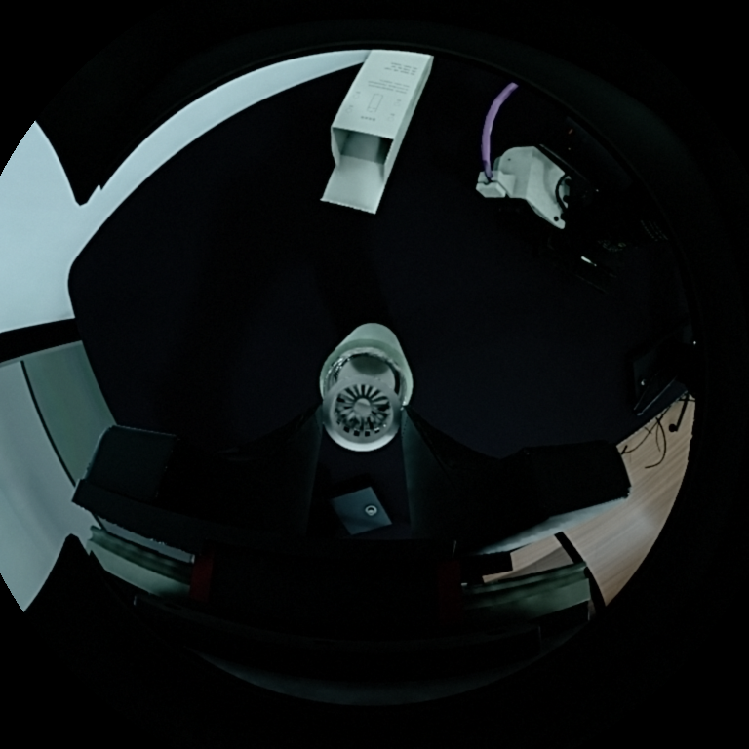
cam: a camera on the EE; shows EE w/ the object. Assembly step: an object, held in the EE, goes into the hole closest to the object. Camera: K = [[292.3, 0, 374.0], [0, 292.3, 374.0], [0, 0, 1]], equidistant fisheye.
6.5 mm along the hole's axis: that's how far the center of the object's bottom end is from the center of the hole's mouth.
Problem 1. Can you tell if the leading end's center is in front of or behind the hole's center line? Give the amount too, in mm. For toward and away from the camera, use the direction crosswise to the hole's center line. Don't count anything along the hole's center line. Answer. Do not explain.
4.8 mm behind
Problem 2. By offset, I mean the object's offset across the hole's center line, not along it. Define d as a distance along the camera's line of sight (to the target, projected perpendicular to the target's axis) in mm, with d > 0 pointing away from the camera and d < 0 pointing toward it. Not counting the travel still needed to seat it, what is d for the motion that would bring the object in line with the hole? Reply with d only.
-4.8
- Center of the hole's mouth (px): (364, 393)
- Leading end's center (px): (362, 404)
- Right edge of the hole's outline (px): (403, 400)
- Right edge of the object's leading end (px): (388, 409)
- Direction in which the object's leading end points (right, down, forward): [0.00, -0.23, 0.97]
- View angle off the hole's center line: 18.1°
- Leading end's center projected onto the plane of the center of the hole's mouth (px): (363, 400)
